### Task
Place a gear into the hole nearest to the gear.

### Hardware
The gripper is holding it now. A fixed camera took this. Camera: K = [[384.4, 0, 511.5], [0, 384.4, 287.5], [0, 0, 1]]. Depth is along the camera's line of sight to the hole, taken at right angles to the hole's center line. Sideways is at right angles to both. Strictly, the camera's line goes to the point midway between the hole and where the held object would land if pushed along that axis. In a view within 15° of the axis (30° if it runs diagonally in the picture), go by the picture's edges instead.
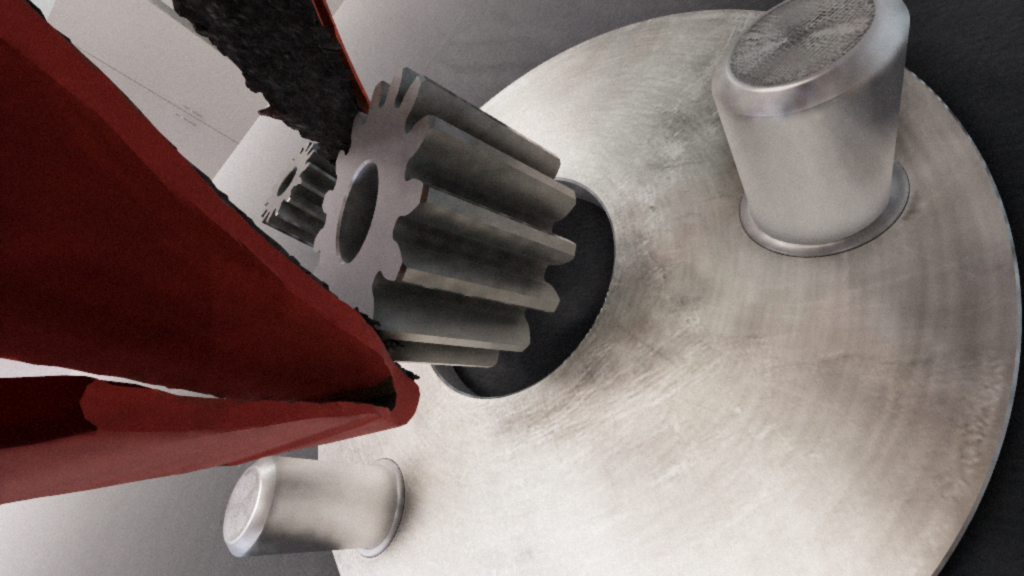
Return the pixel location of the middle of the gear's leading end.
(490, 253)

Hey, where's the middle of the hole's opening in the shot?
(503, 277)

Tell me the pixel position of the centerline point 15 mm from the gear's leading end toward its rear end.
(419, 231)

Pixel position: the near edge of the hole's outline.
(584, 336)

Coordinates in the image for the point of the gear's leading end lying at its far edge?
(444, 222)

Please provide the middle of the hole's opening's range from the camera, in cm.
8.3 cm

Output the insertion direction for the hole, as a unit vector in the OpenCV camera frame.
[0.61, 0.40, 0.69]

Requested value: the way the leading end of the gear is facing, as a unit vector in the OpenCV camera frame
[0.74, 0.18, 0.64]

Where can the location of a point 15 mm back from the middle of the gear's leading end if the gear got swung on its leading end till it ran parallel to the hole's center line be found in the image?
(430, 210)

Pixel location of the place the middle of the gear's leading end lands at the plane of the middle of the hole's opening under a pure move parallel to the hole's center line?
(522, 276)

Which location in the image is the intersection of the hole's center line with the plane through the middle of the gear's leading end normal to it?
(471, 256)

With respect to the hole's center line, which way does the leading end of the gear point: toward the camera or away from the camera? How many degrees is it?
1° toward

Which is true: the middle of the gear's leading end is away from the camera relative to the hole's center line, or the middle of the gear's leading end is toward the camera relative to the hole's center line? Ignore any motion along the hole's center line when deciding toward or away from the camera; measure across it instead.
toward

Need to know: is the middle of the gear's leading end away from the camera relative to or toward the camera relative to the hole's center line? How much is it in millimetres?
5 mm toward
